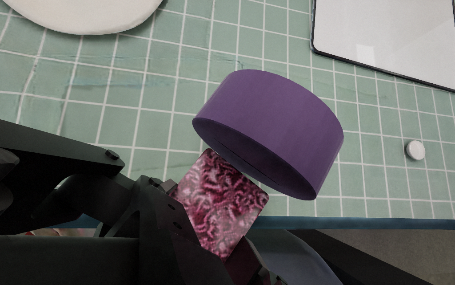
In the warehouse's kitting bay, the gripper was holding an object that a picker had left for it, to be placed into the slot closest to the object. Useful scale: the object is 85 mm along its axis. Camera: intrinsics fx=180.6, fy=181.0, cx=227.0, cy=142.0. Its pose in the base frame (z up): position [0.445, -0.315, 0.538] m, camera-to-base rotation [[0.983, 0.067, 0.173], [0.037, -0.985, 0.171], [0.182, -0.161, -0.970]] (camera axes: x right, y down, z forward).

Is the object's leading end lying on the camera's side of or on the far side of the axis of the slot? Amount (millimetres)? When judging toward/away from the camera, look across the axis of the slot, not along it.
Unclear from this view: probably between 0.0 mm and 14.0 mm to the far side. I'd look again from closer, or from another side.
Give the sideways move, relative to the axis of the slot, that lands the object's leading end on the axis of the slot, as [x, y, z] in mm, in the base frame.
[-0.2, 0.1, 4.6]
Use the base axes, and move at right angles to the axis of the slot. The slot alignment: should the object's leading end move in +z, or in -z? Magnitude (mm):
Unclear from this view: somewhere between 2.0 mm +z and 12.0 mm +z. I'd look again from closer, or from another side.
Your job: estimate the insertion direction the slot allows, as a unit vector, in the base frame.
[0.53, 0.85, 0.00]
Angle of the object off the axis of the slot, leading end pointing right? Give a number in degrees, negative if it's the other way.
4
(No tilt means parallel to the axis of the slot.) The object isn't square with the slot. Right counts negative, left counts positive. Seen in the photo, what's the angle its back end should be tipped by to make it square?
-4°
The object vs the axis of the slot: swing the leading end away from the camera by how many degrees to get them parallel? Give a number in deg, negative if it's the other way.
3
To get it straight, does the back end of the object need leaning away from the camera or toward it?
Toward the camera
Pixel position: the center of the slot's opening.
(246, 162)
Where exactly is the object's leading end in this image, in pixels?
(239, 171)
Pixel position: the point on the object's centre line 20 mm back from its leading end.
(222, 195)
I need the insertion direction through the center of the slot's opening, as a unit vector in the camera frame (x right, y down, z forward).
[0.55, -0.80, 0.24]
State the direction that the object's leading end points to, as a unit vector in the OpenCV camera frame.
[0.61, -0.77, 0.17]
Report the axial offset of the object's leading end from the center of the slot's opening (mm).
7.2 mm
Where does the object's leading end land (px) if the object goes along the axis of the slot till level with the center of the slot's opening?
(245, 162)
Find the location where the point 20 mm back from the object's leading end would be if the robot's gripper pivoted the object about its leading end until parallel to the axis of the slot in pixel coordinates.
(223, 196)
